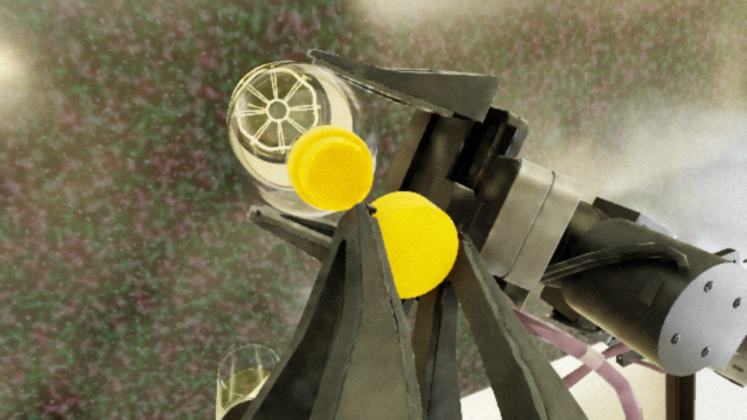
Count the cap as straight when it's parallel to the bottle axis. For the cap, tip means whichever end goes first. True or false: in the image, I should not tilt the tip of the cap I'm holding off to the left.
True
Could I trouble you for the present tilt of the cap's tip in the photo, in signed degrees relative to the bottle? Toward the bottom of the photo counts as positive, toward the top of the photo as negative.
-4.0°
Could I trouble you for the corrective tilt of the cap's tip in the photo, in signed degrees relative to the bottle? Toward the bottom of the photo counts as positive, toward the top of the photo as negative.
+4.0°
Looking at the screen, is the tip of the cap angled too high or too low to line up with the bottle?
Too high
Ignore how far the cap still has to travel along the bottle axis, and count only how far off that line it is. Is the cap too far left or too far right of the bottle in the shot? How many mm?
Right, 11 mm
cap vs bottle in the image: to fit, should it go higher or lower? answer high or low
high
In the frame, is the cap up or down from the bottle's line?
It's down from the line in the frame.
